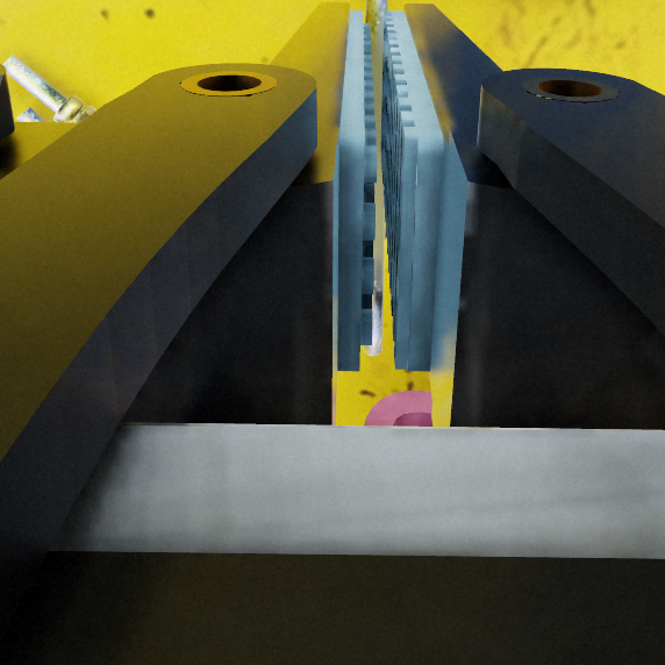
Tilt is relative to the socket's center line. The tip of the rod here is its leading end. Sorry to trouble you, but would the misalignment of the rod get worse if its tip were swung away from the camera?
No
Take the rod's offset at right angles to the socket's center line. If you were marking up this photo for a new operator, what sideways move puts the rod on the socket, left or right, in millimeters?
Right, 9.0 mm
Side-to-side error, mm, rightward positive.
-9.0 mm
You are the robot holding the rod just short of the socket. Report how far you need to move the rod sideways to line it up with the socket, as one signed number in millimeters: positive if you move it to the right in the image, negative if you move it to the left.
+9.0 mm
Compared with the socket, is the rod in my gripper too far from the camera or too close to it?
It's too far from the camera.
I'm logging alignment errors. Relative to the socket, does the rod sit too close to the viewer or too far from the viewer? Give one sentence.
It sits too far from the viewer.
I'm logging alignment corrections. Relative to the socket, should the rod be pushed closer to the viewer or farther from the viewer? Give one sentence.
It should be pushed closer to the viewer.
